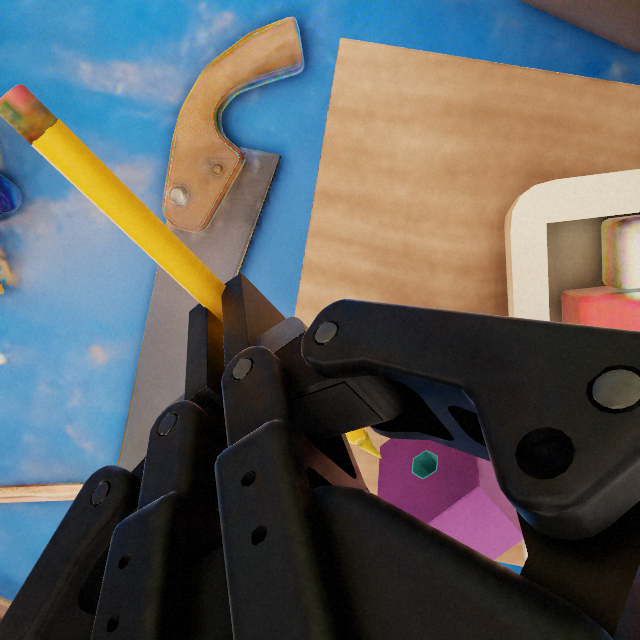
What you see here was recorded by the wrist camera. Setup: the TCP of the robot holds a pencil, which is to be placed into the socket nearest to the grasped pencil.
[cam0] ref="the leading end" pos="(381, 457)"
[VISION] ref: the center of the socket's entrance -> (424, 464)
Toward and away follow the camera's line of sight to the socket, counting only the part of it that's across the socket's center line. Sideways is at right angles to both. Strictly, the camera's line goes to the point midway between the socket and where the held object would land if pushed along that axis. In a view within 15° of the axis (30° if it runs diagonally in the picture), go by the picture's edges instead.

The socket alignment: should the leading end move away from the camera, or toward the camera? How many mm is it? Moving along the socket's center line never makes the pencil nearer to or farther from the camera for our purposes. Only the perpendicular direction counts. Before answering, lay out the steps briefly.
Leading end at (381, 457), socket at (424, 464)
Gap along the axis ≈ 15.8 mm
Pushed straight in, it lands at (401, 477)
Its miss has a component of 8.2 px away from the camera
Scale that way ≈ 2.26 px/mm
Offset = 8.2 / 2.26 = 3.6 mm
So: Toward, 3.6 mm

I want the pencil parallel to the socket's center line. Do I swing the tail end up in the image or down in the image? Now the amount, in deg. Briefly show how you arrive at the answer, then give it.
Leading end at (381, 457)
50 mm back along its center line: (299, 378)
If it were straight, that would be at (300, 382)
The difference has a component of 2.0 px up in the image
At about 3.31 px/mm, that's 2.0 / 3.31 = 0.6 mm
Its tail end leans asin(0.6 / 50) = 1° that way, so its leading end points down in the image
So: Down, 1 degree

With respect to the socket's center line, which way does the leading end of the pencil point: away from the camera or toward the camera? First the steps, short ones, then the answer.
Leading end at (381, 457)
50 mm back along its center line: (299, 378)
If it were straight, that would be at (300, 382)
The difference has a component of 3.6 px away from the camera
At about 2.01 px/mm, that's 3.6 / 2.01 = 1.8 mm
Its tail end leans asin(1.8 / 50) = 2° that way, so its leading end points toward the camera
So: Toward

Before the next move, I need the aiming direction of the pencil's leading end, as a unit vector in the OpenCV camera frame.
[0.57, 0.63, 0.53]
